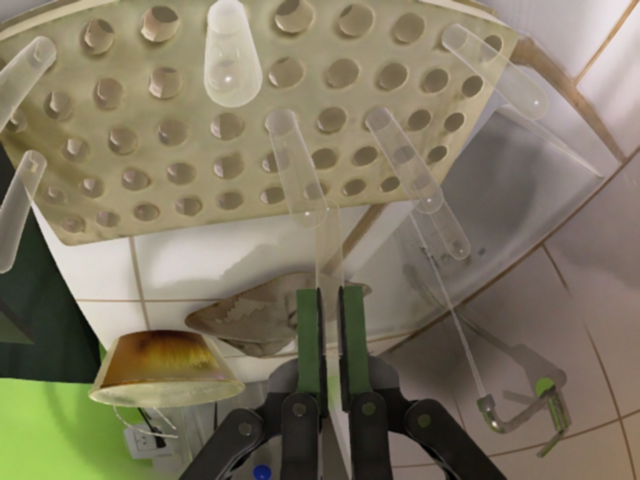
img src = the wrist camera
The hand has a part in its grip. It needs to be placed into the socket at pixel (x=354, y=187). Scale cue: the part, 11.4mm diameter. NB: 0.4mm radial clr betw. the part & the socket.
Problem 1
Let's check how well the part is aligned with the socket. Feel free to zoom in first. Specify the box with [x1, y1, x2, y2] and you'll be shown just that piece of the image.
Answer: [230, 140, 370, 280]
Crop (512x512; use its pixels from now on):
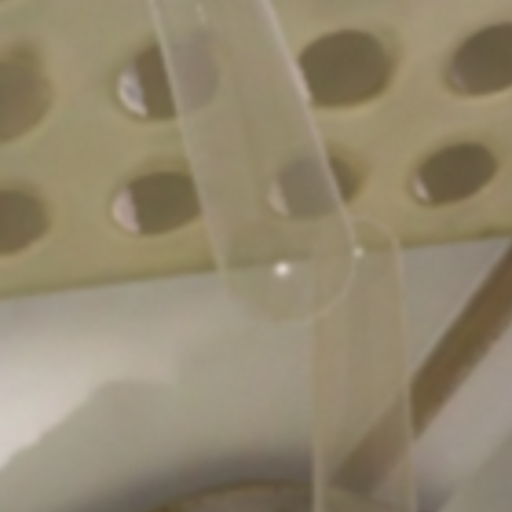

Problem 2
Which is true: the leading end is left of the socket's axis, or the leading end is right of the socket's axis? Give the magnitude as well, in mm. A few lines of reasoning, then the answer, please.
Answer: Leading end at [355, 225], socket at [455, 173]
Gap along the axis ≈ 10.2 mm
Pushed straight in, it lands at [335, 169]
Its miss has a component of 110.1 px left
Scale that way ≈ 7.26 px/mm
Offset = 110.1 / 7.26 = 15.2 mm
=> Left, 15.2 mm

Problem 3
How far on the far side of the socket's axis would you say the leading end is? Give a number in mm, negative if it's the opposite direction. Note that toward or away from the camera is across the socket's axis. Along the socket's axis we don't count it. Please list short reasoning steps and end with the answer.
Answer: Leading end at [355, 225], socket at [455, 173]
Gap along the axis ≈ 10.2 mm
Pushed straight in, it lands at [335, 169]
Its miss has a component of 49.1 px toward the camera
Scale that way ≈ 4.6 px/mm
Offset = 49.1 / 4.6 = 10.7 mm
=> -10.7

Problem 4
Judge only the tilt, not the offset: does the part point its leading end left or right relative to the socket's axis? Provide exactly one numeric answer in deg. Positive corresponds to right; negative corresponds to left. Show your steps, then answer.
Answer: Leading end at [355, 225]
30 mm back along its center line: [362, 430]
If it were straight, that would be at [424, 420]
The difference has a component of 61.3 px left
At about 8.64 px/mm, that's 61.3 / 8.64 = 7.1 mm
Its rear end leans asin(7.1 / 30) = 14° that way, so its leading end points right
=> 14
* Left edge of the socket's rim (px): [415, 189]
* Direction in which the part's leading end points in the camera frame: [-0.01, -0.85, 0.52]
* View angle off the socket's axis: 52 degrees
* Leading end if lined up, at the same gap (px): [479, 227]
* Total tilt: 14 degrees
